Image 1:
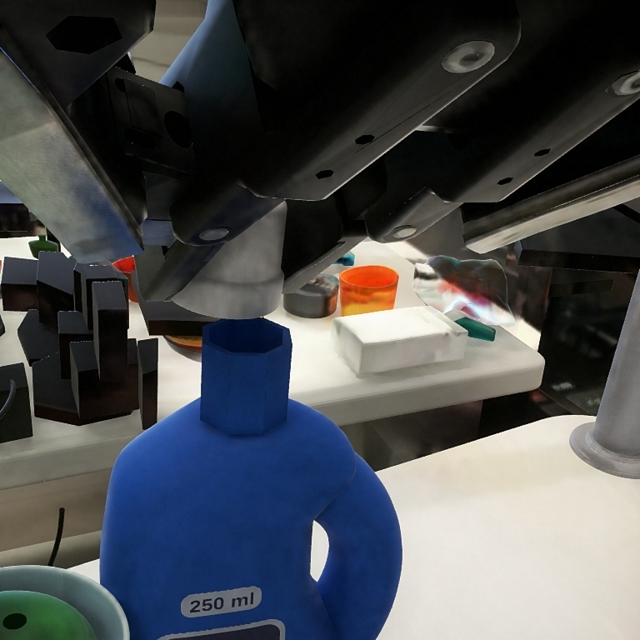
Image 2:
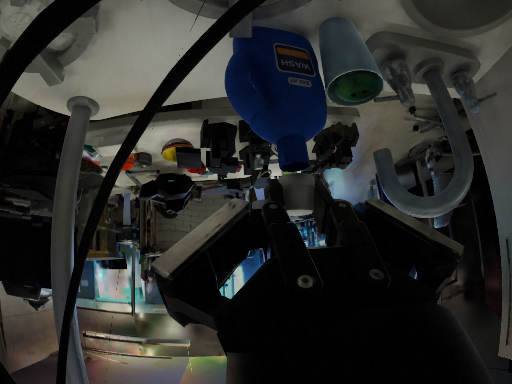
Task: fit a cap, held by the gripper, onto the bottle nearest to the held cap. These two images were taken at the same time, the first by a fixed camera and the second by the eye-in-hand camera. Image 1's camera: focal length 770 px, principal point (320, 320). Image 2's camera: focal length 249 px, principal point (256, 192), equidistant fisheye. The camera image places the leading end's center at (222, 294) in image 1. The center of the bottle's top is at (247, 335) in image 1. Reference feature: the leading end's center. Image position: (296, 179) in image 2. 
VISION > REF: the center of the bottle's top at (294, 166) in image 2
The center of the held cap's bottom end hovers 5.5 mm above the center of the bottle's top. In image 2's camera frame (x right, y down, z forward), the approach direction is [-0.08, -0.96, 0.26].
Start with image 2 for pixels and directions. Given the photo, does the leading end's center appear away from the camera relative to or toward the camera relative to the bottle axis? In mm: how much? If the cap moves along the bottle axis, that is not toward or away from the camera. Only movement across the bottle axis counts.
Away, 10 mm
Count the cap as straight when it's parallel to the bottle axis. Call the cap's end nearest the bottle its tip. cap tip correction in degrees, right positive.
-4.4
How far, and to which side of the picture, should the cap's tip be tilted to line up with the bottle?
4.4° to the left
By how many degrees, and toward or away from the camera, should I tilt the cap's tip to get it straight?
3.3 degrees, toward the camera.
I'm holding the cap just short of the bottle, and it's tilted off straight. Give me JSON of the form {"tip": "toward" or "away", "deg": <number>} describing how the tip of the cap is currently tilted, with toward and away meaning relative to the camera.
{"tip": "away", "deg": 3.3}
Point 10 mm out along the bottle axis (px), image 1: (249, 292)
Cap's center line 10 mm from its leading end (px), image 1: (228, 251)
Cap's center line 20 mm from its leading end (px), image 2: (297, 208)
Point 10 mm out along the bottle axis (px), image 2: (297, 181)
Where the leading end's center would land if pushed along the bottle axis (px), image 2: (294, 172)
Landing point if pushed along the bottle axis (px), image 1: (221, 317)
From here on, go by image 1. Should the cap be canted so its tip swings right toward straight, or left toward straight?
Right
